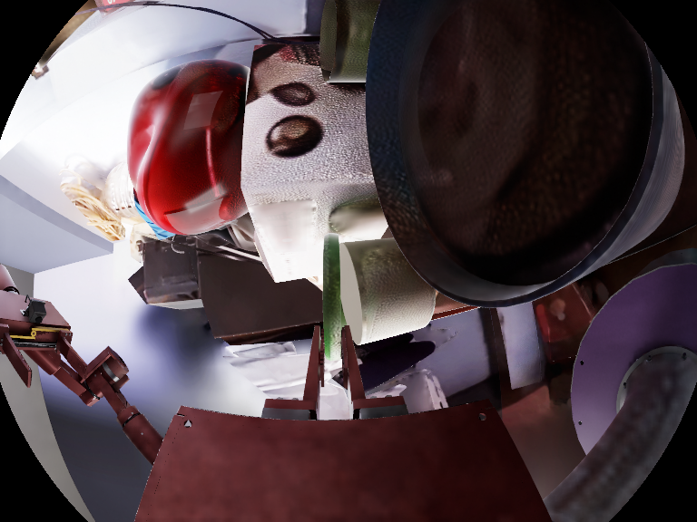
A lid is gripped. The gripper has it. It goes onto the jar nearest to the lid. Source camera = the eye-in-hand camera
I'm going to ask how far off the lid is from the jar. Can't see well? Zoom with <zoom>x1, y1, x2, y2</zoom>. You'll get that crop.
<zoom>240, 170, 470, 400</zoom>
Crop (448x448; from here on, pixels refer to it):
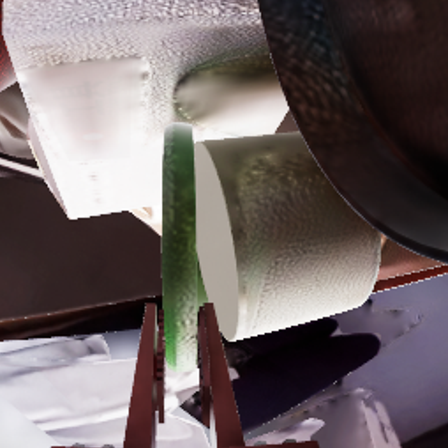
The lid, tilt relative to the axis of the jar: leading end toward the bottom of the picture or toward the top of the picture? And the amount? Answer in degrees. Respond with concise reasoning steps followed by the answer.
Leading end at x=192, y=247
10 mm back along its center line: x=172, y=247
If it were straight, that would be at x=172, y=250
The difference has a component of 3.1 px toward the top of the picture
At about 2.06 px/mm, that's 3.1 / 2.06 = 1.5 mm
Its tail end leans asin(1.5 / 10) = 9° that way, so its leading end points toward the bottom of the picture
=> down, 9°
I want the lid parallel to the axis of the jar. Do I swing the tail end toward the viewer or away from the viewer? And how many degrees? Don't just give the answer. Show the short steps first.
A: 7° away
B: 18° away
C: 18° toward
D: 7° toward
If it were straight, the lid would be seen about 82° from end-on
It's seen about 89° from end-on
Its tail end leans 89 - 82 = 7° away from the viewer, so its leading end points toward the viewer
=> D
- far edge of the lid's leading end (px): x=190, y=249
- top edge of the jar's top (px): x=193, y=142
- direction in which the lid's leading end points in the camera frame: [1.00, -0.01, 0.07]
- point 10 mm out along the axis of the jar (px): x=192, y=244
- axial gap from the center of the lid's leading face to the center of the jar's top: 14.4 mm
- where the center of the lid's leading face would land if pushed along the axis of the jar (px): x=221, y=242
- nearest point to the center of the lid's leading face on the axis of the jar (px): x=184, y=246
